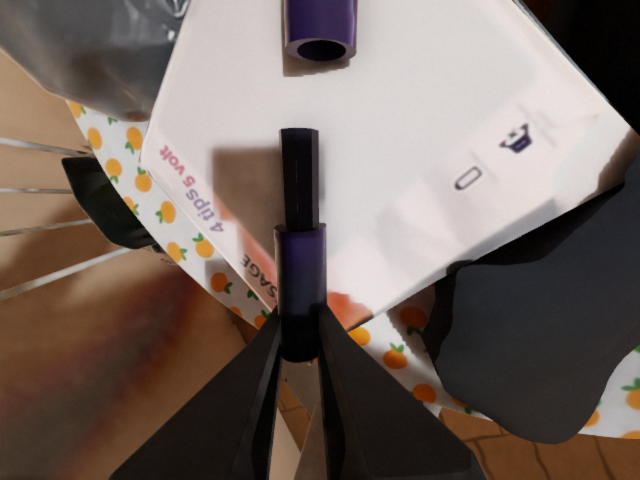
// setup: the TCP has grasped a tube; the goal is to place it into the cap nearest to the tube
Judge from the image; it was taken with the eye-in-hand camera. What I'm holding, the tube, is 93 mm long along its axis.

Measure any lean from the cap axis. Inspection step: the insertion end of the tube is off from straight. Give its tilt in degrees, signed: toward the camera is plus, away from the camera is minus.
-2°
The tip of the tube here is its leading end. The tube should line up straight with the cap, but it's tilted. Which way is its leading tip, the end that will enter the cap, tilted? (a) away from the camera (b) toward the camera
a
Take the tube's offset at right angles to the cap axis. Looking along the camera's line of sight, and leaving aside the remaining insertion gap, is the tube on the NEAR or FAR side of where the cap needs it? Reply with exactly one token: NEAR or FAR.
FAR
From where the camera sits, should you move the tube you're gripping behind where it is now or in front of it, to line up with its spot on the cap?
In front
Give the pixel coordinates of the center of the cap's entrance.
[321, 51]
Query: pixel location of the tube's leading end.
[298, 130]
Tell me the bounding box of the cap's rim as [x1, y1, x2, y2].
[297, 39, 346, 60]
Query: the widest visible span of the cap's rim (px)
49 px
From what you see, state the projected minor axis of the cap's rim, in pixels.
21 px
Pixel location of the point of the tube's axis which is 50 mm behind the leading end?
[301, 264]
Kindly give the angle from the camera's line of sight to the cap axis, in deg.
70°
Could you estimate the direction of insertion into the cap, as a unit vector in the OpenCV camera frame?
[0.00, -0.94, -0.34]
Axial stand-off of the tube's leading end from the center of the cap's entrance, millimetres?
21 mm
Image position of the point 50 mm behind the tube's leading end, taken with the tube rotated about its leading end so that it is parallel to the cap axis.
[302, 262]
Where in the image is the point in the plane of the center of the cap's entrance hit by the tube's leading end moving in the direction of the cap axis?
[296, 56]
